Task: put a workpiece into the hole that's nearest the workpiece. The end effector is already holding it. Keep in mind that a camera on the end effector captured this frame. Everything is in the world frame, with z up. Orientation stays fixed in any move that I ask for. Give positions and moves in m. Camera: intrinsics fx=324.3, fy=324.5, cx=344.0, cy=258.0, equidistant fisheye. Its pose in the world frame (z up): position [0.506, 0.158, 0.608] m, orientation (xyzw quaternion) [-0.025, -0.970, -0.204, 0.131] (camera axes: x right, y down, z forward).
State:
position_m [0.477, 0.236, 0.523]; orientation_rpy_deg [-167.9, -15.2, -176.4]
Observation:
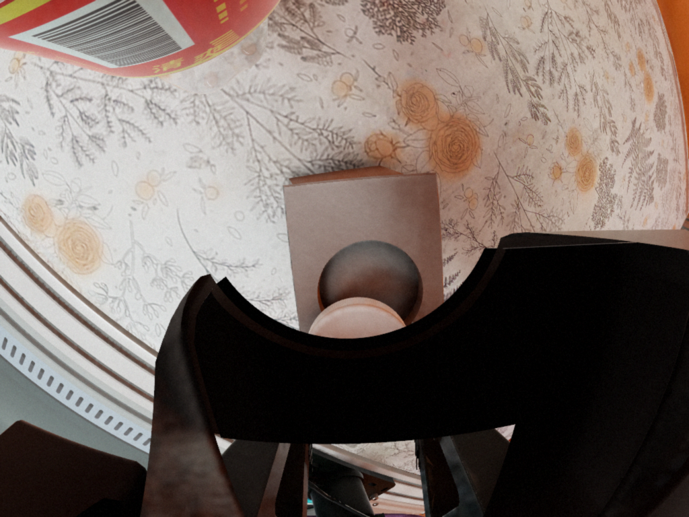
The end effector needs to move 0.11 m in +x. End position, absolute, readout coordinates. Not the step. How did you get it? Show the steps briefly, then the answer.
Now at [0.477, 0.236, 0.523]
Move by [0.110, 0.000, 0.000]
x: 0.477 + 0.110 = 0.587
y: 0.236 + 0.000 = 0.236
z: 0.523 + 0.000 = 0.523
=> [0.587, 0.236, 0.523]

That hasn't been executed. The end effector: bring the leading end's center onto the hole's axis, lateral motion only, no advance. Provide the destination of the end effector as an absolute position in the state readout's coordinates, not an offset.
[0.471, 0.218, 0.520]
